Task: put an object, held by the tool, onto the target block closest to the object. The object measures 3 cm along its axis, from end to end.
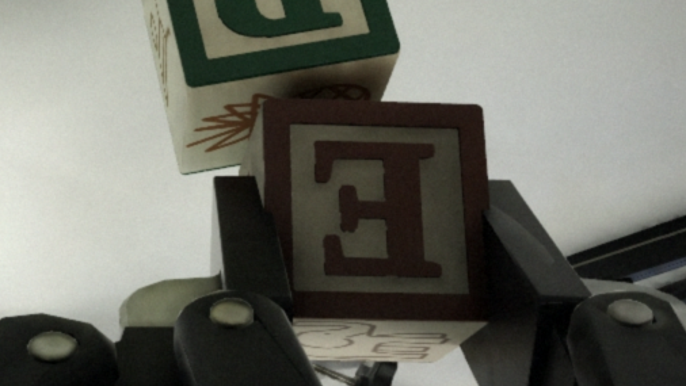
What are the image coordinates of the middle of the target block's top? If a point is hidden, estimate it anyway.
(284, 117)

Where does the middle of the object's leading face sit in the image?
(351, 138)

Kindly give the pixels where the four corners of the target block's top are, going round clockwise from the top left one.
(186, 86), (404, 49), (366, 144), (178, 177)

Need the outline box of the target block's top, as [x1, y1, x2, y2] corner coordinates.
[178, 49, 404, 177]

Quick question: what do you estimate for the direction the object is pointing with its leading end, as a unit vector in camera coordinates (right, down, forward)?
[0.00, -0.96, 0.30]

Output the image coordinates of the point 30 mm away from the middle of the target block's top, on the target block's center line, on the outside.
(336, 315)

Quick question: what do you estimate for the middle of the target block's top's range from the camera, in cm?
17.8 cm

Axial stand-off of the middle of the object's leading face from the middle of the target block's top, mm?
4.8 mm

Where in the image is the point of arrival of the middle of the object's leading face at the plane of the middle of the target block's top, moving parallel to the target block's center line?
(343, 109)

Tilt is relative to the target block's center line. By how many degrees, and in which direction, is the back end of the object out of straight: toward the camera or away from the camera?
2°, away from the camera

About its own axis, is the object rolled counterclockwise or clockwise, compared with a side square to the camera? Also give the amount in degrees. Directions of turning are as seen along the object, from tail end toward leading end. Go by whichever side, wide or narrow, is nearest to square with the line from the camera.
Clockwise, 12 degrees

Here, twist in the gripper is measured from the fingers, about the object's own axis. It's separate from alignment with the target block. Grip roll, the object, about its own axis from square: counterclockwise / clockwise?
Clockwise

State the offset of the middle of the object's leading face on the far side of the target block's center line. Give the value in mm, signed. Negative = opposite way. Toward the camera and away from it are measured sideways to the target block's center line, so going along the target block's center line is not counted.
2.8

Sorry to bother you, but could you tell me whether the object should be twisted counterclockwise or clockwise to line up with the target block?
Counterclockwise

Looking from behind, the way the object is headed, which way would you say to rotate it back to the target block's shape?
Counterclockwise.

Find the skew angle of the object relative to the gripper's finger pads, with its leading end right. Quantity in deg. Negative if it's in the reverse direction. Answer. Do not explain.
1

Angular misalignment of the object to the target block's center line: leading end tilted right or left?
Right

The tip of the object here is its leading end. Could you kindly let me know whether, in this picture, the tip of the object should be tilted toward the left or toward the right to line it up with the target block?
The tip should be tilted toward the left.

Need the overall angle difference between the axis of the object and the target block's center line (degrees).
13 degrees
